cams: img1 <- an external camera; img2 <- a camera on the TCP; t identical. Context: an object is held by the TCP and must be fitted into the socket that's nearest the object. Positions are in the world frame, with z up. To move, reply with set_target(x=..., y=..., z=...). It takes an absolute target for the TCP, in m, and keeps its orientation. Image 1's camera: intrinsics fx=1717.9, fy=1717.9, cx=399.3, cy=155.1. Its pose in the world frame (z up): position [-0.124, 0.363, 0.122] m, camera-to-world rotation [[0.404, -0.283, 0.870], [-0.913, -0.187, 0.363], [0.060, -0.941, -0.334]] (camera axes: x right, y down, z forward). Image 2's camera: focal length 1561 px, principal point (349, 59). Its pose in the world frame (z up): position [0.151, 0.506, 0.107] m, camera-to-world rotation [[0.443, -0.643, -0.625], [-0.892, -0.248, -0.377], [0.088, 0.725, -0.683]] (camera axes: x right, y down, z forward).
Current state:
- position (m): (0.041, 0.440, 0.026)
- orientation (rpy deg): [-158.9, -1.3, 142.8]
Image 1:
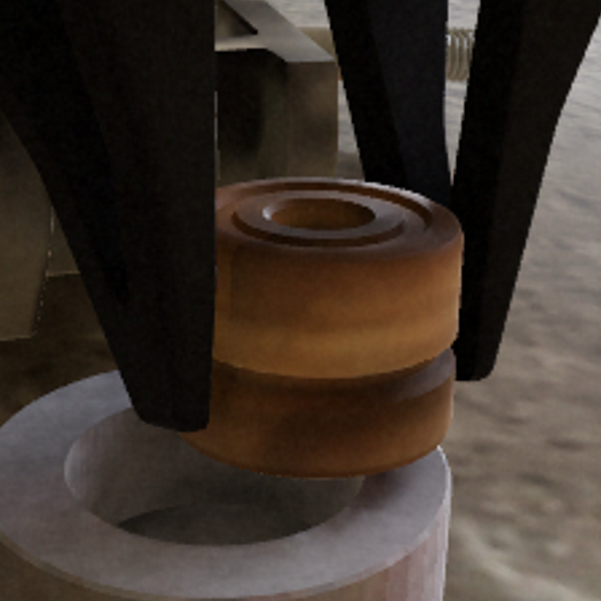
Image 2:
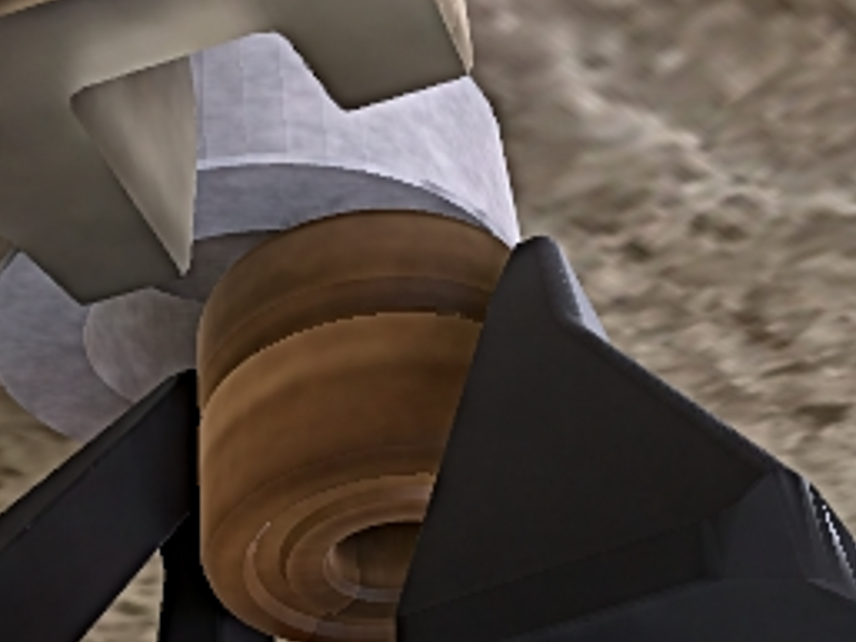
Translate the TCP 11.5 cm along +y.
set_target(x=0.041, y=0.555, z=0.026)
